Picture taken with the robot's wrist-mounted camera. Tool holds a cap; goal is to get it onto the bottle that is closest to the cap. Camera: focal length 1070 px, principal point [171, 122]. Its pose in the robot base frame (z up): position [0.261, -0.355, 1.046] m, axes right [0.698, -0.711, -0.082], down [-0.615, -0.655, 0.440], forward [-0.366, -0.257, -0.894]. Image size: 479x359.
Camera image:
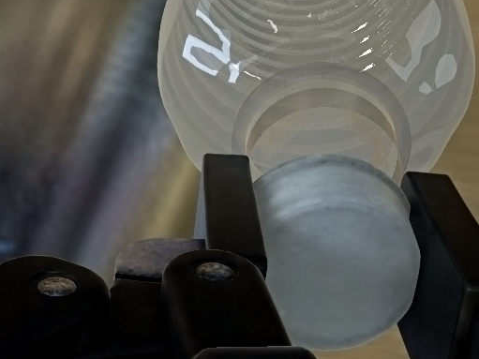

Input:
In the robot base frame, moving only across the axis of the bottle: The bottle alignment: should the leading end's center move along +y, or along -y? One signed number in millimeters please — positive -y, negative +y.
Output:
-2

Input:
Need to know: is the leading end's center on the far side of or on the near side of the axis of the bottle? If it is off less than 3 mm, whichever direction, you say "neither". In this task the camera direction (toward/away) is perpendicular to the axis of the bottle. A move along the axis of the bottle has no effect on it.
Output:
far side

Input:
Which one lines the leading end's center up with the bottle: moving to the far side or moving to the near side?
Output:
near side

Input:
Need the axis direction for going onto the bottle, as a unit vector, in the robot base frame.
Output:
[0.00, 0.00, -1.00]

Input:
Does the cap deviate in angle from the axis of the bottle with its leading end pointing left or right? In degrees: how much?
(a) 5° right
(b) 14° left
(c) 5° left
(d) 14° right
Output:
c

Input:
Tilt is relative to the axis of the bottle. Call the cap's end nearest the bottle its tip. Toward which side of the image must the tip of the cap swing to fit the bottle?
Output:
Right

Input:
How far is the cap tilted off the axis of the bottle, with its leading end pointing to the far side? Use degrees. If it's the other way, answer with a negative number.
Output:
1

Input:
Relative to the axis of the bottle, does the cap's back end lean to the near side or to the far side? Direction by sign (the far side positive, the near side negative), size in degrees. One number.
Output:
-1

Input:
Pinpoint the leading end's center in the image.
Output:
[320, 236]

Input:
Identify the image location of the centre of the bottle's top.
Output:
[323, 178]

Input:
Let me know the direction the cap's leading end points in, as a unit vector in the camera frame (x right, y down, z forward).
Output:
[-0.01, -0.42, 0.91]

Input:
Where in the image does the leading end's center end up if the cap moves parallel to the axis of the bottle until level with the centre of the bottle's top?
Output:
[317, 200]

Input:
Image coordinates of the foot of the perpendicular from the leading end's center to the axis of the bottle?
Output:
[326, 213]

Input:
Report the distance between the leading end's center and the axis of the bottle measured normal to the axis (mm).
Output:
4 mm

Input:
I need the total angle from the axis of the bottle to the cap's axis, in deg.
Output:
5°
